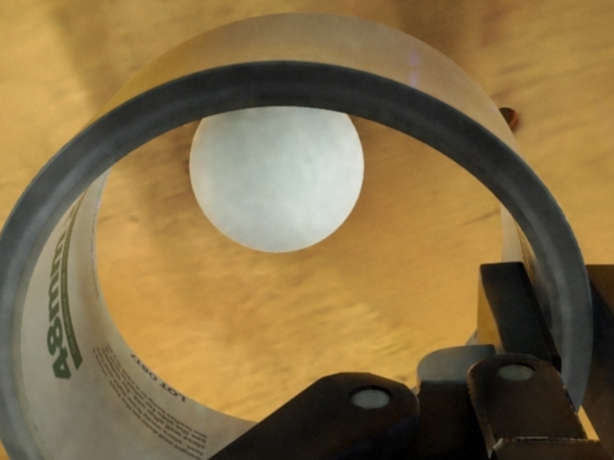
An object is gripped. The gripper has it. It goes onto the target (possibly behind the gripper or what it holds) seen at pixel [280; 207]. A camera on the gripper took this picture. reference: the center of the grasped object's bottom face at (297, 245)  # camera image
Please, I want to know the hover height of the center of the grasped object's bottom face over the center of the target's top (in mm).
24.1 mm
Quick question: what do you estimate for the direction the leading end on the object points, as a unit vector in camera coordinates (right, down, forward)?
[-0.03, -0.35, 0.94]
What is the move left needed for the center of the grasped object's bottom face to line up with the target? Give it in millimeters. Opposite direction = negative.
+2.7
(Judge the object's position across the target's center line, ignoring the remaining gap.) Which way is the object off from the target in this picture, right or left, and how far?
Right, 2.7 mm
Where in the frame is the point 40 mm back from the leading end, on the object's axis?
(284, 334)
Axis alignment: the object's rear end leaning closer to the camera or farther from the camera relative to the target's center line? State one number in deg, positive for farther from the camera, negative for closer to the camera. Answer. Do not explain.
-12
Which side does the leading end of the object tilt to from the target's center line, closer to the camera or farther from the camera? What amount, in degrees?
farther, 12°
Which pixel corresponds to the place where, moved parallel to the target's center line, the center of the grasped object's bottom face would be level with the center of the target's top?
(291, 185)
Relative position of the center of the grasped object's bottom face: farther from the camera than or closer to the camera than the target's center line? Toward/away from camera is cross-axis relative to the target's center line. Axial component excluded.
closer
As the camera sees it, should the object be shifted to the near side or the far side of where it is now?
the far side
